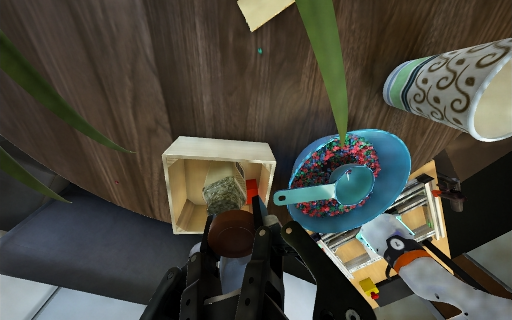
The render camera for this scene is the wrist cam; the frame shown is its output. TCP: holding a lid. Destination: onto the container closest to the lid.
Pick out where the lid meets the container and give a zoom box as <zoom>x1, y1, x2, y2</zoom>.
<zoom>190, 170, 300, 280</zoom>
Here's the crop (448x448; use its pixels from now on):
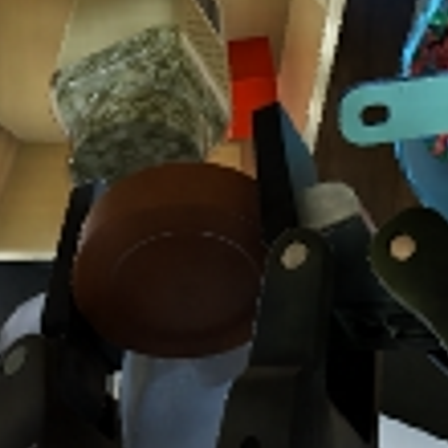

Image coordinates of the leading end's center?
(187, 241)

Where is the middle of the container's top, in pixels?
(137, 175)

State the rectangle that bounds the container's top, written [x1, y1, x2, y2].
[64, 119, 208, 225]

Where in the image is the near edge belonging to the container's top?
(139, 118)

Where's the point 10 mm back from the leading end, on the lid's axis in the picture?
(185, 281)

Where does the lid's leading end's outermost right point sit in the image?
(291, 243)

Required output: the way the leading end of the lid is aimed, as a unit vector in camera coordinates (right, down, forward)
[-0.07, -0.41, 0.91]

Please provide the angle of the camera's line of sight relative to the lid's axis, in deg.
48°

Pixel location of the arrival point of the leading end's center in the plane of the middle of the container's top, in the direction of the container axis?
(188, 148)

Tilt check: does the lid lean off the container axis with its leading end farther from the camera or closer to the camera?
Farther

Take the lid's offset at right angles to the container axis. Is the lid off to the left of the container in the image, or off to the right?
It's off to the right.

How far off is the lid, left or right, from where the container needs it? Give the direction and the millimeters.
12.2 mm right

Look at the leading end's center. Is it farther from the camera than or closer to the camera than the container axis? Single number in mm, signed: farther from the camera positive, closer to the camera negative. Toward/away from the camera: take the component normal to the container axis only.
-9.1

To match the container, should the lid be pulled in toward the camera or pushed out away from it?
Pushed out
